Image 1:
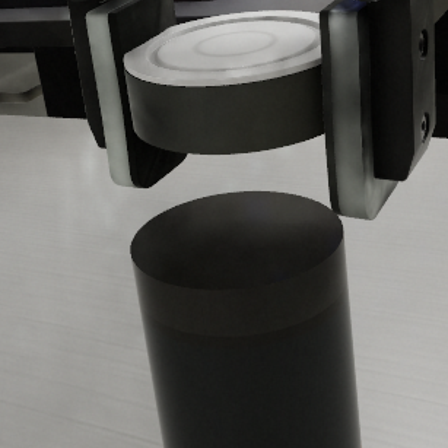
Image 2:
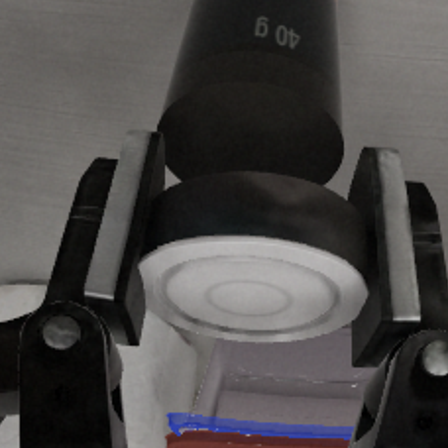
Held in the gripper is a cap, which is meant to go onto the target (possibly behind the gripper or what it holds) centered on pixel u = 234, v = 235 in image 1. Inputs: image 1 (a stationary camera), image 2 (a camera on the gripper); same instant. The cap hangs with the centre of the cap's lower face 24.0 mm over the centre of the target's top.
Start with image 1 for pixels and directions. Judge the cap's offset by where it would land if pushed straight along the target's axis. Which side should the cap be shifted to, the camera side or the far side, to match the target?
The camera side, 2 mm.
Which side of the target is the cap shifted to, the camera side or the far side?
The far side, 2 mm.
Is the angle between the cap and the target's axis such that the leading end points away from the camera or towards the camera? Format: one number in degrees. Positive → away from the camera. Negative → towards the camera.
1.4
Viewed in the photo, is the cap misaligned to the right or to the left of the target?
Right
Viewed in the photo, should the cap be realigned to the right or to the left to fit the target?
Left
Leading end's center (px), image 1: (243, 109)
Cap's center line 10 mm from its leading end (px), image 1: (237, 57)
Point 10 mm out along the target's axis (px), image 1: (228, 187)
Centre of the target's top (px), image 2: (249, 150)
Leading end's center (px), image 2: (254, 237)
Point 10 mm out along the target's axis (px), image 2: (244, 188)
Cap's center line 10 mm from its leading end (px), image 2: (249, 286)
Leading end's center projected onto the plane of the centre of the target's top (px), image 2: (264, 140)
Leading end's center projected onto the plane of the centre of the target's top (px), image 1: (257, 227)
